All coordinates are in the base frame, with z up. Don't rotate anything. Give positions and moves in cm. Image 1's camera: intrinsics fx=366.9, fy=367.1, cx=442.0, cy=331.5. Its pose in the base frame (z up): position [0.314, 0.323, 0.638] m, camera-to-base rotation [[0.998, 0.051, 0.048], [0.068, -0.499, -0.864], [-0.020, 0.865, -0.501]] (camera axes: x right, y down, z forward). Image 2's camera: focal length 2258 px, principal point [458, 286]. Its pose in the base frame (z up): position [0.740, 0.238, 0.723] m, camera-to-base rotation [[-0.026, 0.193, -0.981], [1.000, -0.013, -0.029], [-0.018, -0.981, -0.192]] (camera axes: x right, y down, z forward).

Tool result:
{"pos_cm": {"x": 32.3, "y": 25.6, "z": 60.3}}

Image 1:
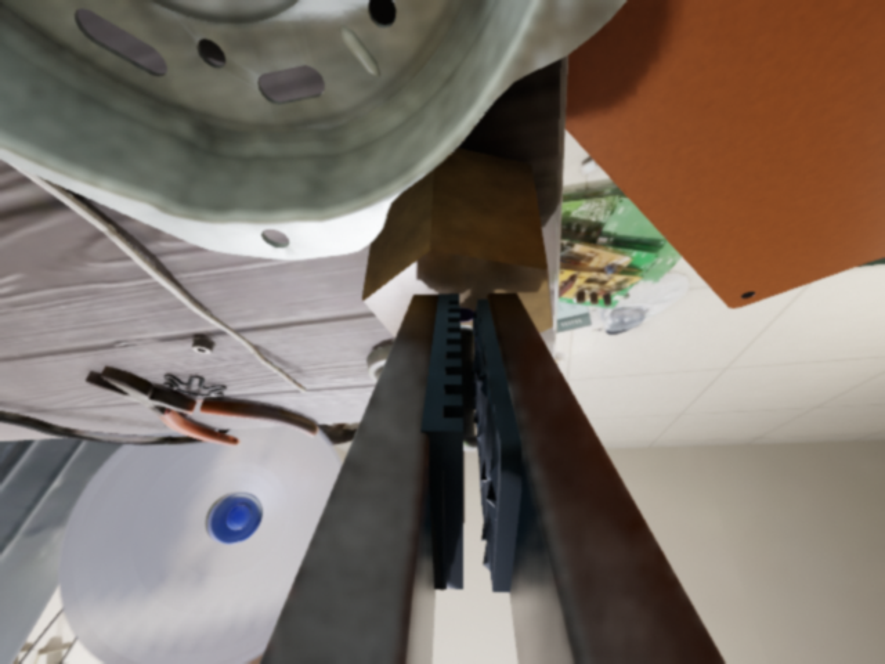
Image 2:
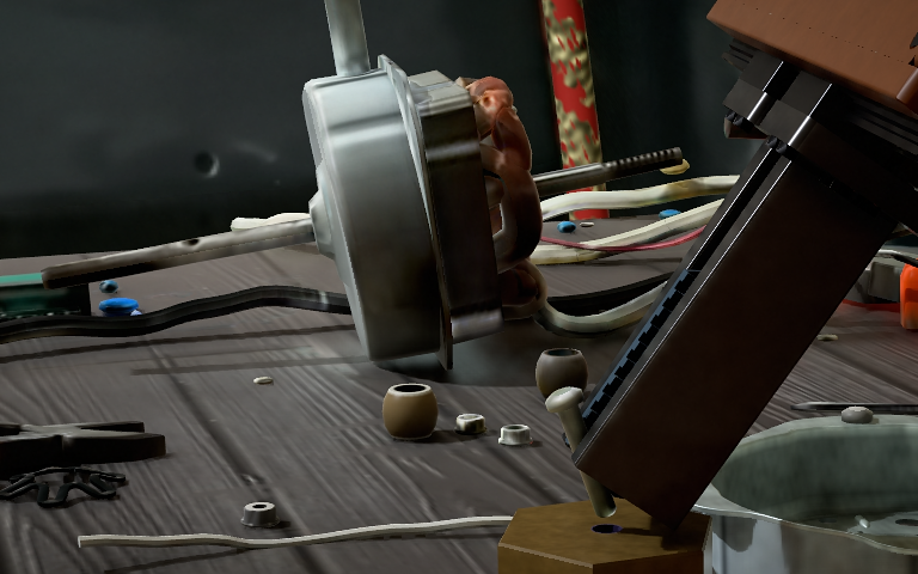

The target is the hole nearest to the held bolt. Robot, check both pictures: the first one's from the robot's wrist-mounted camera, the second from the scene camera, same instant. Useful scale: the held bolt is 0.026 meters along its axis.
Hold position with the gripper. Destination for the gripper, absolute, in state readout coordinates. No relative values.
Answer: {"x": 32.3, "y": 25.6, "z": 60.3}
